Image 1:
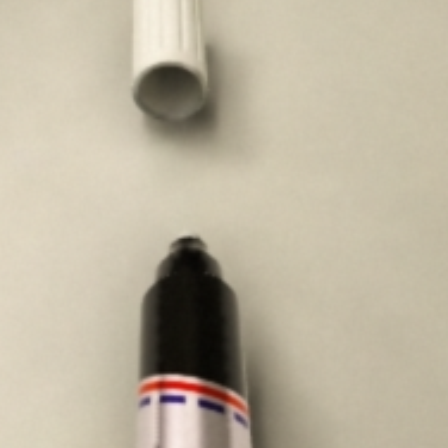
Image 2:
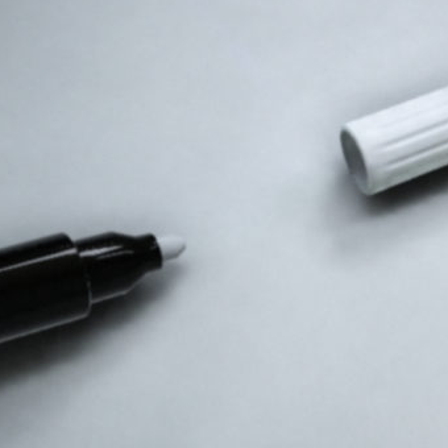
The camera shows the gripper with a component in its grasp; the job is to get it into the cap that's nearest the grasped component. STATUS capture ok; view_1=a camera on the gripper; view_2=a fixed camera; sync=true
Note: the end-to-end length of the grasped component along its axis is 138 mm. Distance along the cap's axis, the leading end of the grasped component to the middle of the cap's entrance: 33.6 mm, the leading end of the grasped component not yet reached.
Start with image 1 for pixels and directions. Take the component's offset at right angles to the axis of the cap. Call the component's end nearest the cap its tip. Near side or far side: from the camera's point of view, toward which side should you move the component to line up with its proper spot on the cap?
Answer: Near side
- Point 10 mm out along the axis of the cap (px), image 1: (170,129)
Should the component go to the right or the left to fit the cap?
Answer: It should go to the left.
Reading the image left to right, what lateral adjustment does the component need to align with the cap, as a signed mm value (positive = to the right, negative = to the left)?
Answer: -2.3 mm
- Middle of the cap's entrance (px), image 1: (169,92)
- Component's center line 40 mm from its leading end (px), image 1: (192,391)
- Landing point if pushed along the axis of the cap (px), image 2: (359,176)
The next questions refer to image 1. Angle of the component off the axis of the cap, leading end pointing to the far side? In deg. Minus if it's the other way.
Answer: +11.2
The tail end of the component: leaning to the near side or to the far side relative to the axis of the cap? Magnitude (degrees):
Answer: Near side, 11.2°
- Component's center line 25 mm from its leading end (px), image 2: (52,280)
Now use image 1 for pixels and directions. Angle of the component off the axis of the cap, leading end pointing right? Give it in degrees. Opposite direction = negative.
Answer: +0.2
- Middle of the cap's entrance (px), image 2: (354,160)
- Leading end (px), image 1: (187,233)
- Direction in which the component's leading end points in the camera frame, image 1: [-0.01, -0.65, 0.76]
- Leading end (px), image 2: (186,242)
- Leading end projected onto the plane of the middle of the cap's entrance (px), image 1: (183,100)
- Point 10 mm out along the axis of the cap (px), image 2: (303,180)
